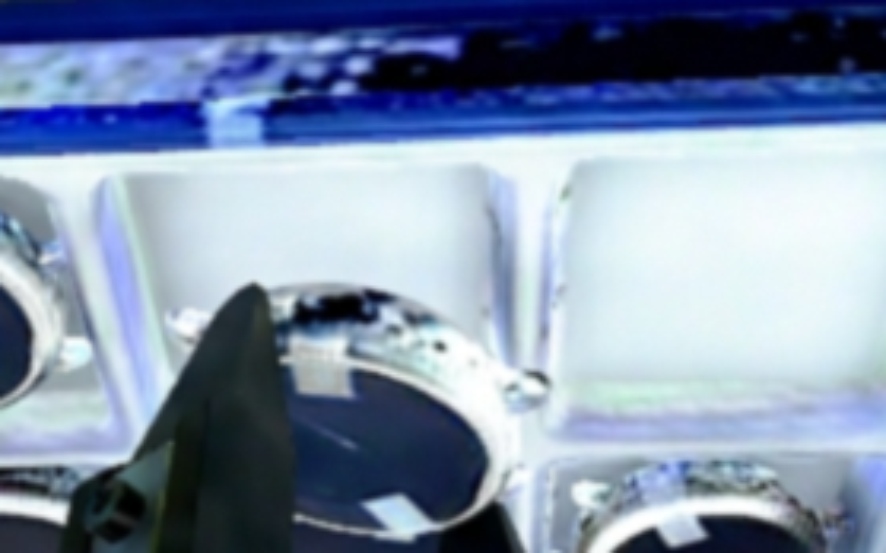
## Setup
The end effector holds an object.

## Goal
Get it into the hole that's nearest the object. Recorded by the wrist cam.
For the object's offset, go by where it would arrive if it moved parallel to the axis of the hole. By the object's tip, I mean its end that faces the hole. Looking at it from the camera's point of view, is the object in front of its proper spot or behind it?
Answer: front

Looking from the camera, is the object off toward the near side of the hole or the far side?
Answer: Near side

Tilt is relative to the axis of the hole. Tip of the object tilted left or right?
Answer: Right

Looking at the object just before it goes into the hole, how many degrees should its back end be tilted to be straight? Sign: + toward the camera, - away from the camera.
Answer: +4°

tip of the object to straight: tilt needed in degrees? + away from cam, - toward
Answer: +4°

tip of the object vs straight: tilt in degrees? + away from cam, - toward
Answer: -4°

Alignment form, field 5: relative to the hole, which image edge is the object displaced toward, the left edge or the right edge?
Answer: Right edge
